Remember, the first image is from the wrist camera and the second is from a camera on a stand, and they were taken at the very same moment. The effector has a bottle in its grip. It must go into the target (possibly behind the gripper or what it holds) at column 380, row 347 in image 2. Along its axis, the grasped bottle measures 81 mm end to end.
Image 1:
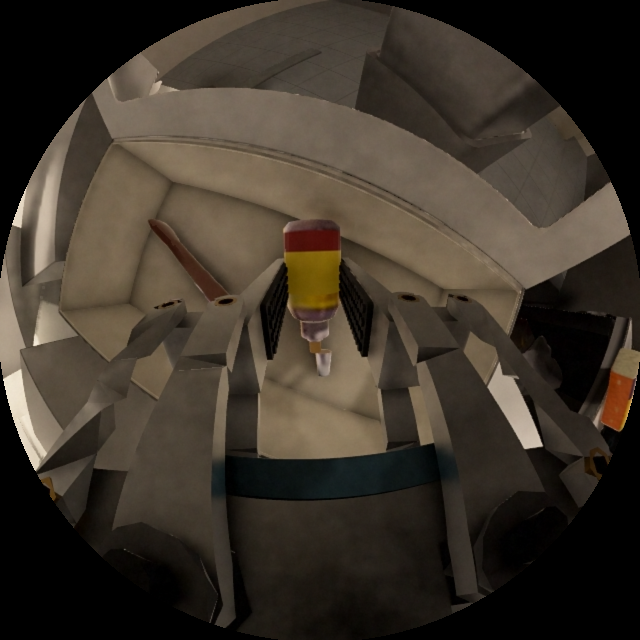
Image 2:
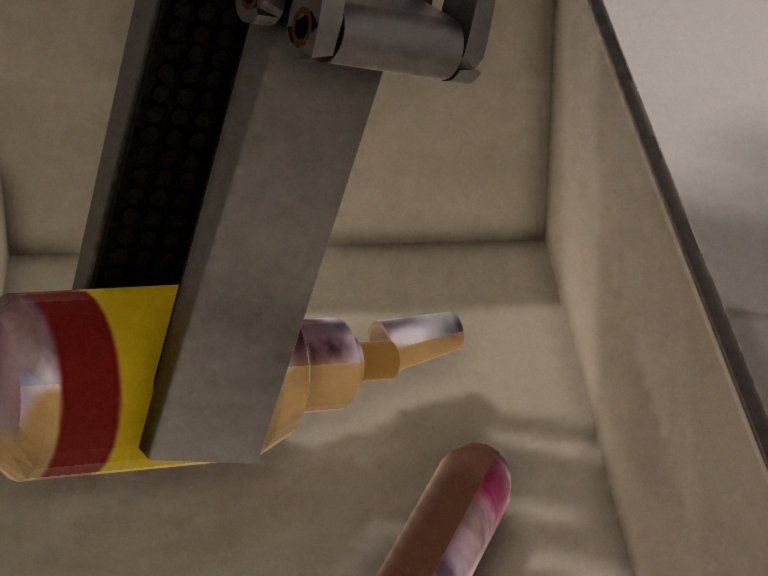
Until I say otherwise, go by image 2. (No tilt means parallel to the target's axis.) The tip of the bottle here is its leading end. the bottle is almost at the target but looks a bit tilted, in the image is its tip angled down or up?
its tip is angled down.

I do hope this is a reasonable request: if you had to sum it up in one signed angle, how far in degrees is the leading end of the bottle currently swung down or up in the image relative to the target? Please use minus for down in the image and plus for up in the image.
-8°

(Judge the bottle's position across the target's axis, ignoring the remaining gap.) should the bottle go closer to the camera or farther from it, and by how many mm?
farther from the camera, 4.4 mm

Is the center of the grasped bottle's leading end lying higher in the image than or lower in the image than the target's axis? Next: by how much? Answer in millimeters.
2.6 mm lower
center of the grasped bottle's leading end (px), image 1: x=315, y=350
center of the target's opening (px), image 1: x=323, y=351
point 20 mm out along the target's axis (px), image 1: x=322, y=321
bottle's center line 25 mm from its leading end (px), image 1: x=314, y=314
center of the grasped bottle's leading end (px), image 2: x=389, y=359
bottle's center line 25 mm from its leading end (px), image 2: x=274, y=368
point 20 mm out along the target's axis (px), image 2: x=287, y=369
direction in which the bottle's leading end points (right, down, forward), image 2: [0.86, -0.05, 0.51]
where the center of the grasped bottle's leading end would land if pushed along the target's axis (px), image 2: x=393, y=358
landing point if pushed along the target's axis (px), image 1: x=315, y=351

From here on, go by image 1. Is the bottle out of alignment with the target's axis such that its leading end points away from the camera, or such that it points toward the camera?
away

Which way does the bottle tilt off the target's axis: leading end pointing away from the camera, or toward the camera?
away
